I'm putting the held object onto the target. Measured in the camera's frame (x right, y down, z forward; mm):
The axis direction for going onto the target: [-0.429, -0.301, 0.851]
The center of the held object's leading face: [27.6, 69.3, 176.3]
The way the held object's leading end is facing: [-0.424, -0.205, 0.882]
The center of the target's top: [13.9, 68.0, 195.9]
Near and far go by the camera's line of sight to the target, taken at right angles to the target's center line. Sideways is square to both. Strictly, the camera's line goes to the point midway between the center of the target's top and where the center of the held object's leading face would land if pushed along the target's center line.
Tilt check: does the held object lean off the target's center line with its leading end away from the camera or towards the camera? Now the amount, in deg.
away, 5 degrees

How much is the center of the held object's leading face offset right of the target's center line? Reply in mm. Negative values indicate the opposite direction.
6.5

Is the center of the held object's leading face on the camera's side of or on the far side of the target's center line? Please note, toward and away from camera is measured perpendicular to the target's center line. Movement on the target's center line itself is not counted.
camera's side
